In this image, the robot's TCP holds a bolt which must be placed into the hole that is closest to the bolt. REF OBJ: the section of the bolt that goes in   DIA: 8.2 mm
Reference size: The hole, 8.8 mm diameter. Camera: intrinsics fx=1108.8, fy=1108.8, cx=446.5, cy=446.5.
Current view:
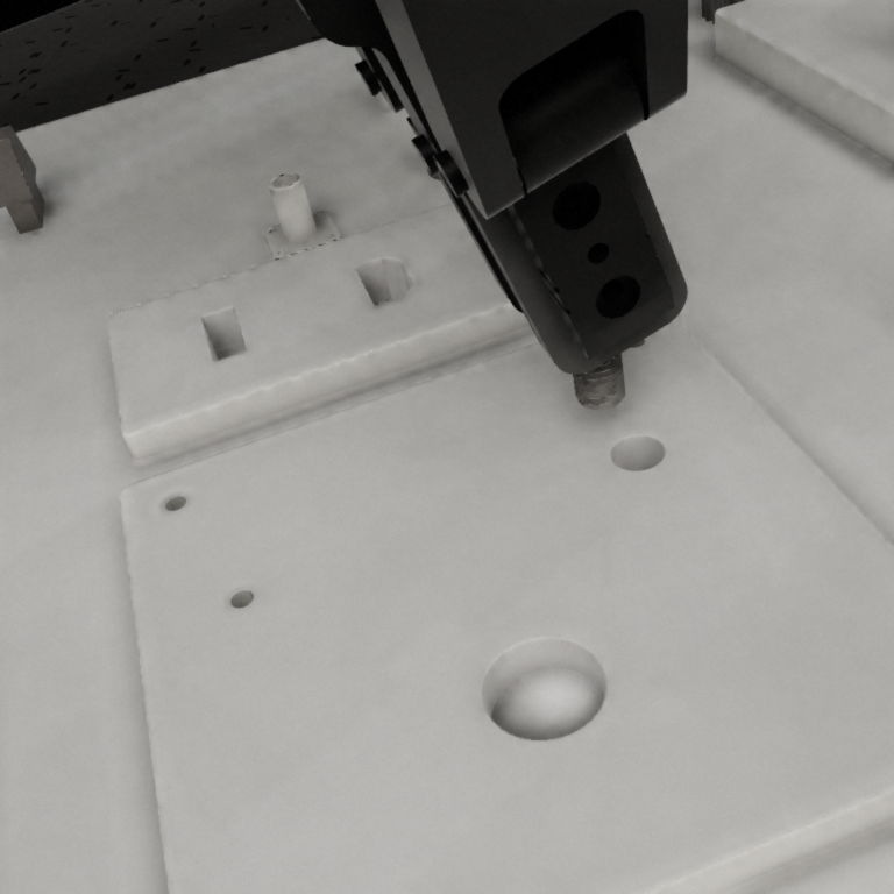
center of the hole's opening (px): [637, 452]
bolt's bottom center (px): [600, 394]
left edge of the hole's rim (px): [610, 455]
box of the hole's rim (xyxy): [610, 435, 664, 470]
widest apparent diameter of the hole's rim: 54 px
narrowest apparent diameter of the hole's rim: 35 px
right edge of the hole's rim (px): [664, 449]
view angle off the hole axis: 49°
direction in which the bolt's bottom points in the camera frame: [0.18, 0.75, 0.64]
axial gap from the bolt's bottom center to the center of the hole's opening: 10.5 mm
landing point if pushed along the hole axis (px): [606, 442]

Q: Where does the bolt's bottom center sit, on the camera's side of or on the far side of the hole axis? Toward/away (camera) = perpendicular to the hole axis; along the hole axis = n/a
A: far side

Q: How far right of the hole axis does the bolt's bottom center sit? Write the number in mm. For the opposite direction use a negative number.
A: -5.0
